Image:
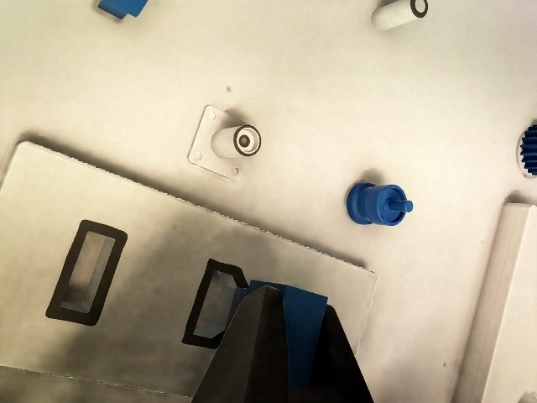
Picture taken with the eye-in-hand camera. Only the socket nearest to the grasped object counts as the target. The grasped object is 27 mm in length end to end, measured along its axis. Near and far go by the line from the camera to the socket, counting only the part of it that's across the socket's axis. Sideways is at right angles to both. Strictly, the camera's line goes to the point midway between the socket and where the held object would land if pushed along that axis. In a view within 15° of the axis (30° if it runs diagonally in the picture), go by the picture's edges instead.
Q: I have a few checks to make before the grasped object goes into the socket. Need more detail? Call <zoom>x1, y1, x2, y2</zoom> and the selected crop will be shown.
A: <zoom>150, 230, 320, 400</zoom>
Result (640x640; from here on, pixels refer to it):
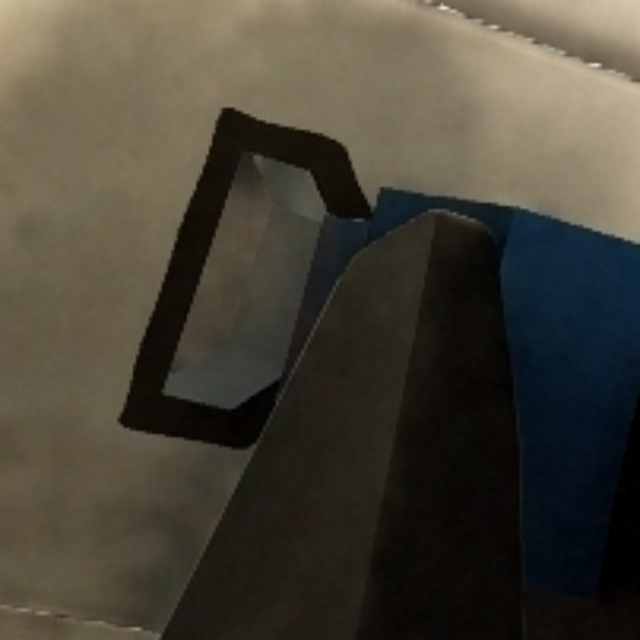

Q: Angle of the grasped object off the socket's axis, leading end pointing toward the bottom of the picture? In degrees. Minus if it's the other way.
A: 4.9

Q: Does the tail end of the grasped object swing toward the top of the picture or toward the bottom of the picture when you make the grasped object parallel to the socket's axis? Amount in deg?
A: down, 4.9°

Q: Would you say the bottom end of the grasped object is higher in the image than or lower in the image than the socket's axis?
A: lower

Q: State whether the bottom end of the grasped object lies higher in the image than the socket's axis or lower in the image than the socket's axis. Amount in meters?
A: lower, 0.0007 m

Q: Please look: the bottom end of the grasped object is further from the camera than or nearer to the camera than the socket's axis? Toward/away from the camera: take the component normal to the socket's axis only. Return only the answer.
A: further

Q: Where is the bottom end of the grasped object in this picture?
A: [342, 340]

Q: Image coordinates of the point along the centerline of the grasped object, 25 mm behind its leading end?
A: [538, 399]

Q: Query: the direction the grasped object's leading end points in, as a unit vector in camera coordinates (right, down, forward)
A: [-0.51, 0.06, 0.86]

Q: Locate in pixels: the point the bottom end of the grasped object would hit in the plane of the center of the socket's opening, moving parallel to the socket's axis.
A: [286, 312]

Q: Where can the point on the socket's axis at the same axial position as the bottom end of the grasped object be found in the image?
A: [315, 315]

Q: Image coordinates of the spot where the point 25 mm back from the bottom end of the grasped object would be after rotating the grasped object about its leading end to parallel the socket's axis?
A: [537, 439]

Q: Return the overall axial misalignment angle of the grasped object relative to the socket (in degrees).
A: 5.5°
